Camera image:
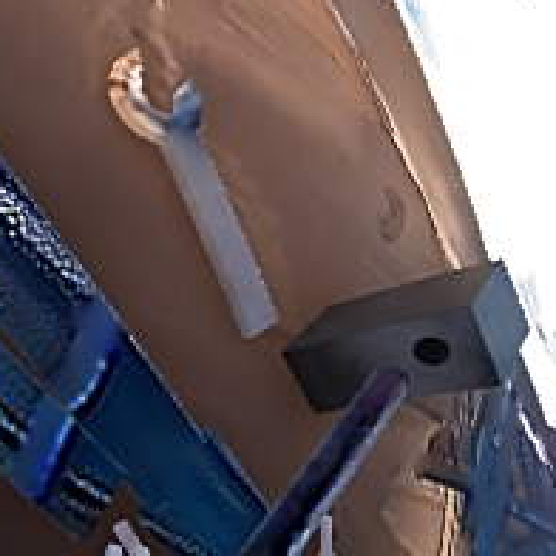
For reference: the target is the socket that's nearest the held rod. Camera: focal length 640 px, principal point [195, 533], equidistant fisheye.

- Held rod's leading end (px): [390, 379]
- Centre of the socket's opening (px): [431, 351]
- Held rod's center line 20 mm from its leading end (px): [355, 432]
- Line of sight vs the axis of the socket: 37 deg
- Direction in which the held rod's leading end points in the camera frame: [0.54, -0.67, 0.51]
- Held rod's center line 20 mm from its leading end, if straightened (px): [349, 432]
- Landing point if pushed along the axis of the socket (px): [424, 334]
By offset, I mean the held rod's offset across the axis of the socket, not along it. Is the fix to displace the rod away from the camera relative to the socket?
Yes
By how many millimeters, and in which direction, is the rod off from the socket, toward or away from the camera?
2.8 mm toward the camera
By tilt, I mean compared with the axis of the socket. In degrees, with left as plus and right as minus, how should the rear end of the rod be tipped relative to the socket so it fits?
+2°
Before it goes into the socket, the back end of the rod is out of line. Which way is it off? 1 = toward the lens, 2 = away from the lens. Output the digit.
1
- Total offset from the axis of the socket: 4.7 mm
